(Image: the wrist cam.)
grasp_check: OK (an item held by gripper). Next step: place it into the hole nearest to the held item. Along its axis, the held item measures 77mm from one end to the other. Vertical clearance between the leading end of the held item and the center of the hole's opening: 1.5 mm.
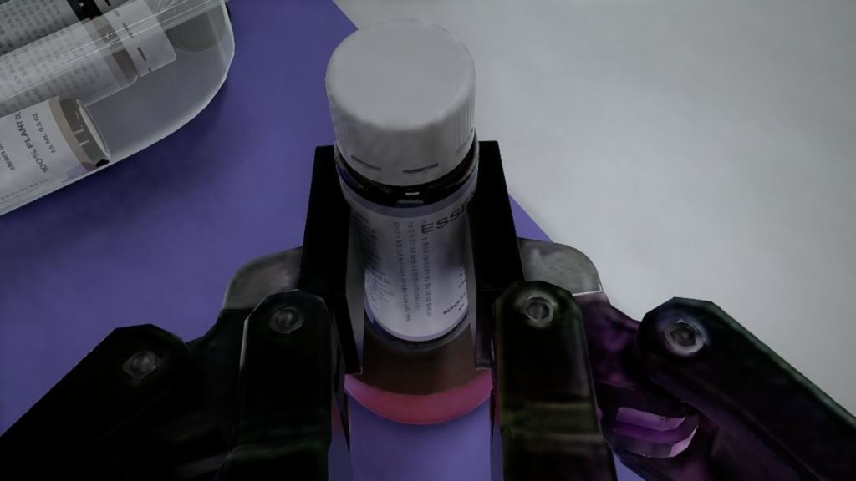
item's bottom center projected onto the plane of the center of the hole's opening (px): (419, 303)
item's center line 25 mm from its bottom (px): (415, 249)
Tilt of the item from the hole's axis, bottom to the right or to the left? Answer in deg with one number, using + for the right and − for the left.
0
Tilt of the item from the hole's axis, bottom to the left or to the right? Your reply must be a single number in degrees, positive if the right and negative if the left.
0
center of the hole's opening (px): (418, 292)
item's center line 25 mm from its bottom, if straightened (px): (415, 250)
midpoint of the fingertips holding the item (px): (410, 183)
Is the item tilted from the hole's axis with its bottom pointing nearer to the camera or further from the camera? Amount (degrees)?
1 degree nearer
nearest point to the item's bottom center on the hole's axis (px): (418, 289)
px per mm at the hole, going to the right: 4.1
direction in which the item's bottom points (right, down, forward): [0.02, 0.50, 0.87]
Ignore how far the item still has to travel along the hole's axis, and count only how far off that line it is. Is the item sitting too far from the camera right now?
No
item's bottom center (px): (419, 301)
